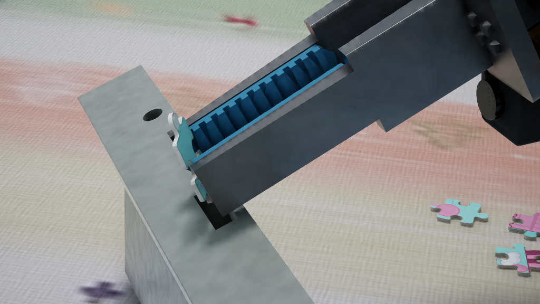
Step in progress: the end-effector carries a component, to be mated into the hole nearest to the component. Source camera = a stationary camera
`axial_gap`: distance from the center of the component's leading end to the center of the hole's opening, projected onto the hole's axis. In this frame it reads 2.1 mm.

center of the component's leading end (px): [212, 200]
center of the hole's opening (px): [215, 206]
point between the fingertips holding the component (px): [197, 171]
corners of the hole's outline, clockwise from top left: [193, 196], [214, 184], [238, 217], [215, 230]
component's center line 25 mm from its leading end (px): [176, 128]
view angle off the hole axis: 59°
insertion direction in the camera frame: [0.35, 0.79, 0.50]
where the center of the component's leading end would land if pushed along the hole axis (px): [215, 206]

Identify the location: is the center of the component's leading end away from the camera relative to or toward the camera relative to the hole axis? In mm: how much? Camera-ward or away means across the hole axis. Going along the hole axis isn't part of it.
away, 0.4 mm

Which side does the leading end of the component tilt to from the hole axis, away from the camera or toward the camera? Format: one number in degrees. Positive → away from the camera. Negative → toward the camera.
0

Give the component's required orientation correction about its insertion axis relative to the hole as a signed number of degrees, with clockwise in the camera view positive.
-24°

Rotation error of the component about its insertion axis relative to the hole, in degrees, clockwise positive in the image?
+24

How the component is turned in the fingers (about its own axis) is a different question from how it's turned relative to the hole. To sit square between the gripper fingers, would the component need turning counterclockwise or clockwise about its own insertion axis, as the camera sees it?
Counterclockwise

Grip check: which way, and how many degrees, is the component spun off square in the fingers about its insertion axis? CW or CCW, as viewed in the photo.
CW 24°
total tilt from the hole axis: 1°
